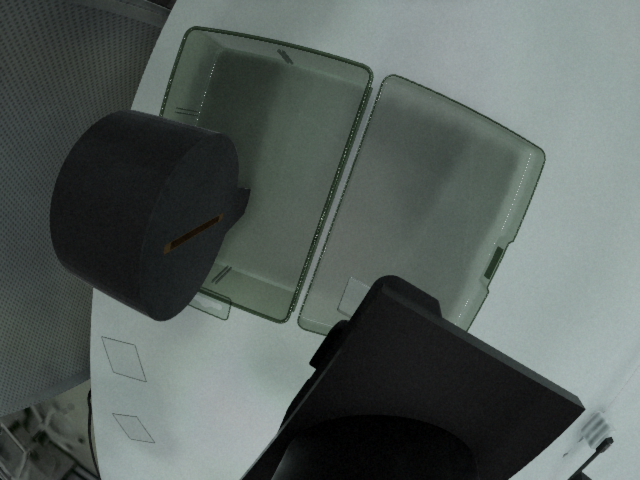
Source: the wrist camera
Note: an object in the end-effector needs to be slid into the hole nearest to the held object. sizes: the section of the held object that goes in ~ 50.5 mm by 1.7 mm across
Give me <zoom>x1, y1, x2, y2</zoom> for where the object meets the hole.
<zoom>110, 120, 450, 460</zoom>
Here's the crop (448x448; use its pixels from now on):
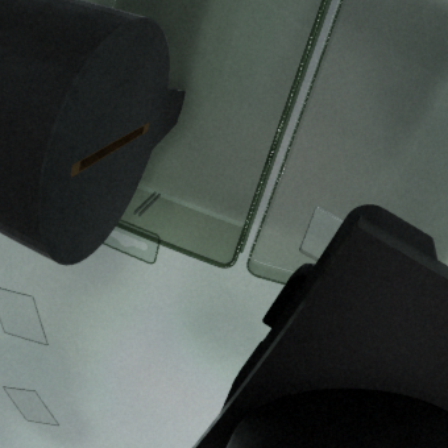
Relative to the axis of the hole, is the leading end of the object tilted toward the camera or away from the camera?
away
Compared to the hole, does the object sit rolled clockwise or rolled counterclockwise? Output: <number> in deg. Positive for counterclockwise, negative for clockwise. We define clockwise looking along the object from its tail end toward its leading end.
-1
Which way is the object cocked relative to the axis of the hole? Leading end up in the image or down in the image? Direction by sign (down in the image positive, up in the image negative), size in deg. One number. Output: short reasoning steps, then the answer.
Leading end at (308, 225)
10 mm back along its center line: (328, 236)
If it were straight, that would be at (330, 232)
The difference has a component of 4.2 px down in the image
At about 2.3 px/mm, that's 4.2 / 2.3 = 1.8 mm
Its tail end leans asin(1.8 / 10) = 10° that way, so its leading end points up in the image
=> -10
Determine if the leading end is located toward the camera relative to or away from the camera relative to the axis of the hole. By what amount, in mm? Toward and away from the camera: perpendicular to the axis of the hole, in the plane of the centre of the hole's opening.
away, 32.2 mm
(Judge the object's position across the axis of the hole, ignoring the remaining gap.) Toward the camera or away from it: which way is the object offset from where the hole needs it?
Away
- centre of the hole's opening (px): (115, 145)
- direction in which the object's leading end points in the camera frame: [-0.87, -0.49, 0.07]
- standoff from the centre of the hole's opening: 80.5 mm
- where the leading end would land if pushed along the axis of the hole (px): (137, 162)
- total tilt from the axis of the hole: 11 degrees
